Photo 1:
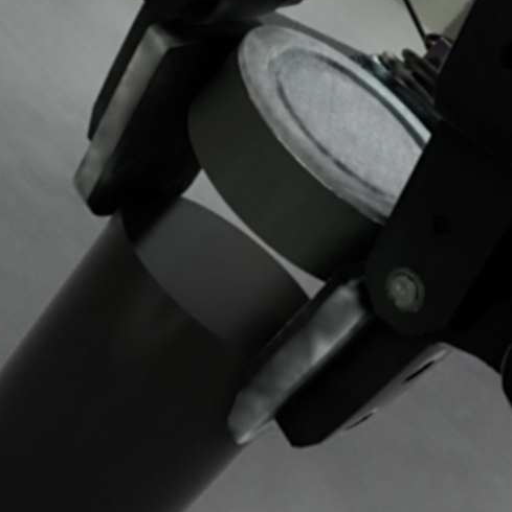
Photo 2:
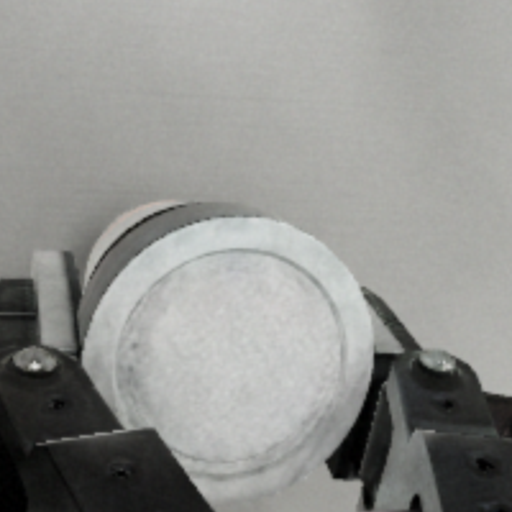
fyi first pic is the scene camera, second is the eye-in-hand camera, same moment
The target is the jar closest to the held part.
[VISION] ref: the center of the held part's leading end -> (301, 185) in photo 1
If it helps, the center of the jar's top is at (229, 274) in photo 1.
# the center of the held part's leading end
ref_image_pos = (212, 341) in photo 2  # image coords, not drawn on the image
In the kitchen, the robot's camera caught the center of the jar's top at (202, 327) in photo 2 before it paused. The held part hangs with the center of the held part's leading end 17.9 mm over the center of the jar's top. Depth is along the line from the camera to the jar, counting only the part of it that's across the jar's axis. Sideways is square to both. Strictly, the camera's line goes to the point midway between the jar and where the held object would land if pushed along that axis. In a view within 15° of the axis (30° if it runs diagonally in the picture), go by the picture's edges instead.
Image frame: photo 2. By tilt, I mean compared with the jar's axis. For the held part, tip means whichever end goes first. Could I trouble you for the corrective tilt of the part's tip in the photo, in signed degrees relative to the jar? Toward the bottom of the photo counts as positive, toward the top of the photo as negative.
+8°

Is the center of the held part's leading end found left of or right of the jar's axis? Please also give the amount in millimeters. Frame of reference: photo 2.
left, 0.5 mm

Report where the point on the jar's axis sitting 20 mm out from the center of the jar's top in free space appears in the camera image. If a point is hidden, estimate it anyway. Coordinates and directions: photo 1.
(311, 177)

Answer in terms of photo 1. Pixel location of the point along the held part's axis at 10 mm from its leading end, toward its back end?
(345, 138)

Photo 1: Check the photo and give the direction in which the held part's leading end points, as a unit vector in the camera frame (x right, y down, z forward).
[-0.54, 0.62, 0.57]

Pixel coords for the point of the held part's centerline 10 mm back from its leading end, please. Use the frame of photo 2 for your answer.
(228, 362)

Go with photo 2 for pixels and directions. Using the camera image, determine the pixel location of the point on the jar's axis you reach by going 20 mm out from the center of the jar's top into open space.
(217, 345)

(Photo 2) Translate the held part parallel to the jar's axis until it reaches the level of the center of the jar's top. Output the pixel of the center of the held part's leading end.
(199, 325)

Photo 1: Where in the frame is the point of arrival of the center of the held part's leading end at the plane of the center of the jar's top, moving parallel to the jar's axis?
(228, 272)
